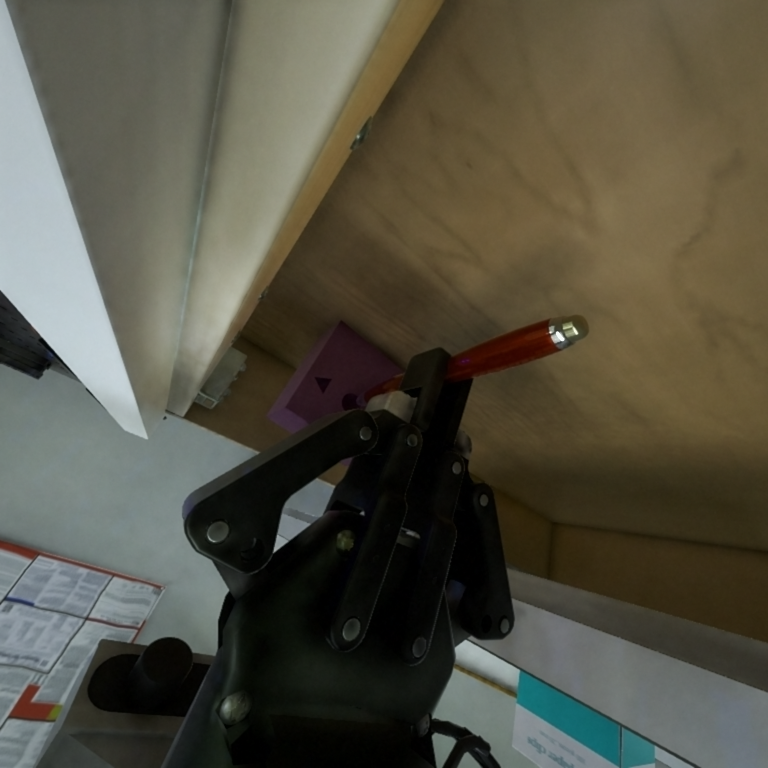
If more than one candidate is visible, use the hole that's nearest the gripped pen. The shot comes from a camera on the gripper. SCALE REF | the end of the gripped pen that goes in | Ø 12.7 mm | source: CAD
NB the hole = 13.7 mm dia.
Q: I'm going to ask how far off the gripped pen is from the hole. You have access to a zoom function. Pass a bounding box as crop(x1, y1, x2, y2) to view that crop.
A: crop(320, 360, 420, 460)
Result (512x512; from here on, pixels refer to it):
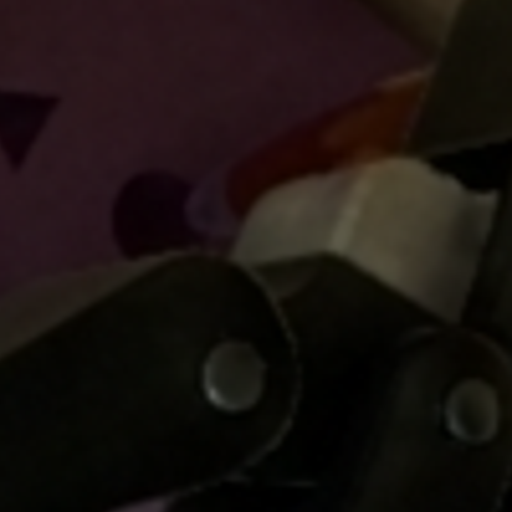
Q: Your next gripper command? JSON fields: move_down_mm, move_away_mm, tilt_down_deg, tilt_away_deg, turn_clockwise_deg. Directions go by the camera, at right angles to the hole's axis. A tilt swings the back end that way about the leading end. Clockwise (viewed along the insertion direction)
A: {"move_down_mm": -0.3, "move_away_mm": -3.7, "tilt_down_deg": 0, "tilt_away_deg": 0, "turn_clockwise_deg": 0}
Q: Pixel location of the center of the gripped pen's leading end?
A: (196, 214)
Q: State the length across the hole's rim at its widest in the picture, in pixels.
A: 109 px
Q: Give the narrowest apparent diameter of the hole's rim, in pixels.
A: 94 px
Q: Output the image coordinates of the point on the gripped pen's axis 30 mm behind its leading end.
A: (333, 167)
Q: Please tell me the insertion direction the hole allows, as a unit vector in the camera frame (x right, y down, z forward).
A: [-0.57, 0.21, 0.80]
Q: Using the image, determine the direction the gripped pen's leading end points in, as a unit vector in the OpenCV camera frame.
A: [-0.57, 0.21, 0.80]
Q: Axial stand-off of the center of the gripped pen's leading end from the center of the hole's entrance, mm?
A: 2.6 mm
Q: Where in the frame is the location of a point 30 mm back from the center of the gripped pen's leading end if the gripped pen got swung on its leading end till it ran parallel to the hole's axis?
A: (333, 169)
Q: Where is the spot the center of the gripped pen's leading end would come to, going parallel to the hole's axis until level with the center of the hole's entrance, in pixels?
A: (185, 217)
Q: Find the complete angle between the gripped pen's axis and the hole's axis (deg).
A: 0°
